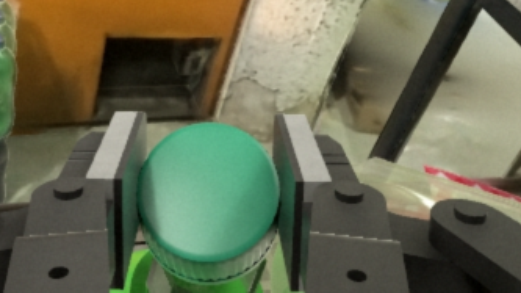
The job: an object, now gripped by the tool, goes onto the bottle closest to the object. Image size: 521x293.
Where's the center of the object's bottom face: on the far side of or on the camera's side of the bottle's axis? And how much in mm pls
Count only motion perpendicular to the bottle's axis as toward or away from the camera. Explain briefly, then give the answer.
Lower end at (210,212), bottle at (212,255)
Gap along the axis ≈ 8.1 mm
Pushed straight on, it lands at (202,235)
Its miss has a component of 15.6 px away from the camera
Scale that way ≈ 3.55 px/mm
Offset = 15.6 / 3.55 = 4.4 mm
=> 4.4 mm to the far side
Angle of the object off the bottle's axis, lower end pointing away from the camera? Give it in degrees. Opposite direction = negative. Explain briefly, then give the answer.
If it were straight, the object would be seen about 42° from end-on
It's seen about 18° from end-on
Its top leans 42 - 18 = 24° towards the camera, so its lower end points away from the camera
=> 24
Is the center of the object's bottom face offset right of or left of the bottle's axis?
left
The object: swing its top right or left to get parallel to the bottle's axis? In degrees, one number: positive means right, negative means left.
7
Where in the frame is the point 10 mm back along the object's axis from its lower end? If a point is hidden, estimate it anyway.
(209,197)
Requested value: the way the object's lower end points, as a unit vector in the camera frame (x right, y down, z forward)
[0.01, 0.57, 0.82]
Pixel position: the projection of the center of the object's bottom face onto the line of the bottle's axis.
(220,232)
